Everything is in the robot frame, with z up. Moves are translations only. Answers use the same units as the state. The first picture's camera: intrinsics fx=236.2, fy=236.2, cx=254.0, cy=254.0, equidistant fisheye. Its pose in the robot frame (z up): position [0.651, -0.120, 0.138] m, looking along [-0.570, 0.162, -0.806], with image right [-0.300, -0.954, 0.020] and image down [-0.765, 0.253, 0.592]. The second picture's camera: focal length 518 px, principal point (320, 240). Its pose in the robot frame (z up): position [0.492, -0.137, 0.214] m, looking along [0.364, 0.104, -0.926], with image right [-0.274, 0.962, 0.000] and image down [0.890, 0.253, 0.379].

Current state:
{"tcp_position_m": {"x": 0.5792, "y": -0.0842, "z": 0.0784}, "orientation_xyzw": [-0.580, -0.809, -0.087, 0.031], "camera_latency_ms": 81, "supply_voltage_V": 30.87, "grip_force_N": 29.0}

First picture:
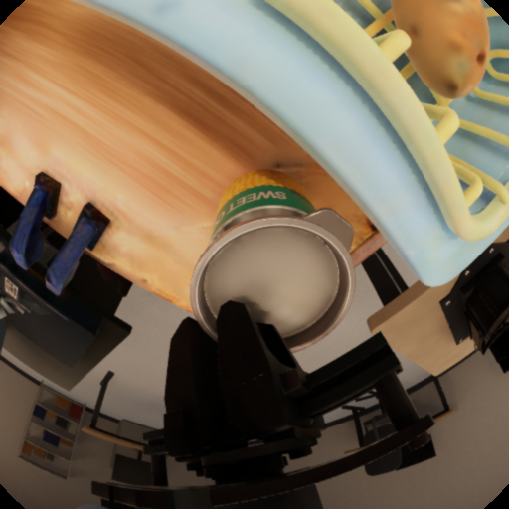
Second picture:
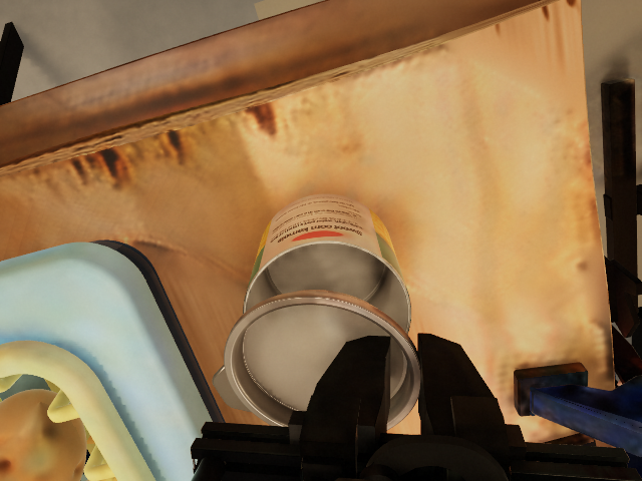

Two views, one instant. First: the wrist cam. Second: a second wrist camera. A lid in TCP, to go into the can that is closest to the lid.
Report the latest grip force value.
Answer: 29.0 N

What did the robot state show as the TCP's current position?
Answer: {"x": 0.5792, "y": -0.0842, "z": 0.0784}
